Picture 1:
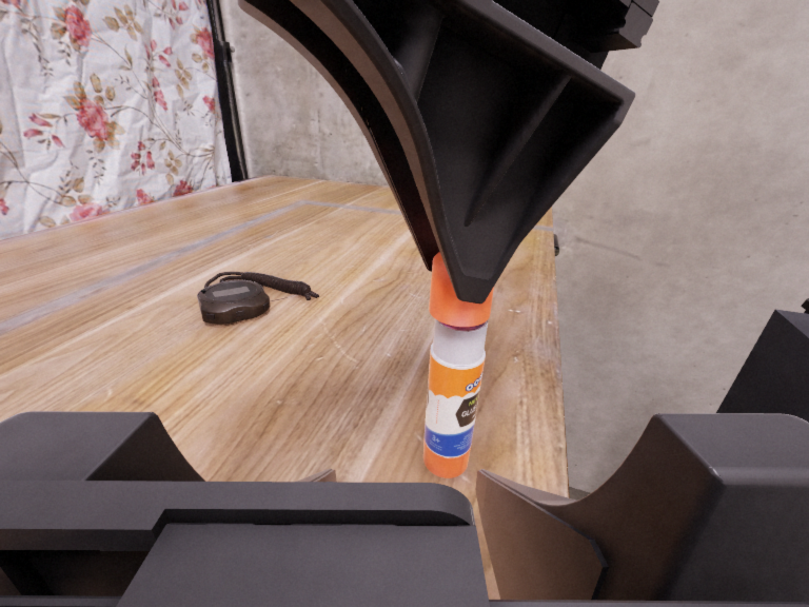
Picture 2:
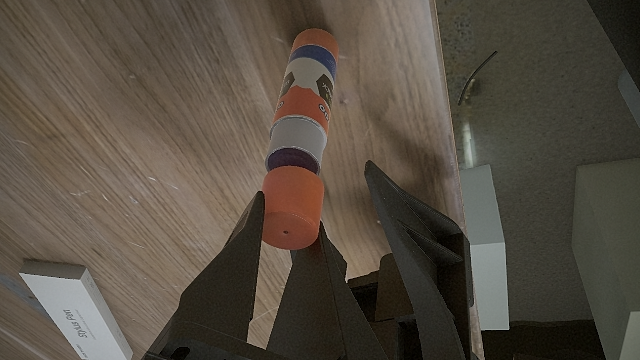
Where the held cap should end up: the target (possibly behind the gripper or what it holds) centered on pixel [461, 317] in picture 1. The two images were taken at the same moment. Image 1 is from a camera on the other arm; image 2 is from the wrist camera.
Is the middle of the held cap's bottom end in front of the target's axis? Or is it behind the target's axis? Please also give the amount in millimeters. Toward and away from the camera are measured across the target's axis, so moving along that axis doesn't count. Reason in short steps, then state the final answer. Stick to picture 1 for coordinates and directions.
Picture 1: leading end at (459, 310), target at (461, 317)
Picture 2: leading end at (293, 187), target at (292, 167)
Let g be the gap along the axis, d the offset away from picture 1's camera, and s the offset to the right in picture 1
s ≈ -1.4 mm
In picture 1 it looks 2.8 mm out along the axis: 0.87 g + 0.5 d = 2.8
In picture 2 it looks 8.6 mm out along the axis: 0.71 g - 0.58 d - 0.4 s = 8.6
Solving: g = 6.6 mm, d = -5.8 mm
Final answer: in front, 5.8 mm
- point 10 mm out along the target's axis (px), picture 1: (463, 298)
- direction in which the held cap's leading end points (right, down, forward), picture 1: [-0.03, 0.87, 0.49]
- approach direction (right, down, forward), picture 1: [-0.03, 0.88, 0.47]
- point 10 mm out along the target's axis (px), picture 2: (289, 183)
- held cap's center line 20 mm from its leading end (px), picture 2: (287, 223)
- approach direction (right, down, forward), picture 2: [0.10, -0.72, 0.69]
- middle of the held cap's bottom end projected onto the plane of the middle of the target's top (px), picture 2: (295, 176)
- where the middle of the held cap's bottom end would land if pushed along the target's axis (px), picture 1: (457, 323)
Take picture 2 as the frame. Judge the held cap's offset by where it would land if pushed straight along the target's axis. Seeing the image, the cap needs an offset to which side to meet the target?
The left
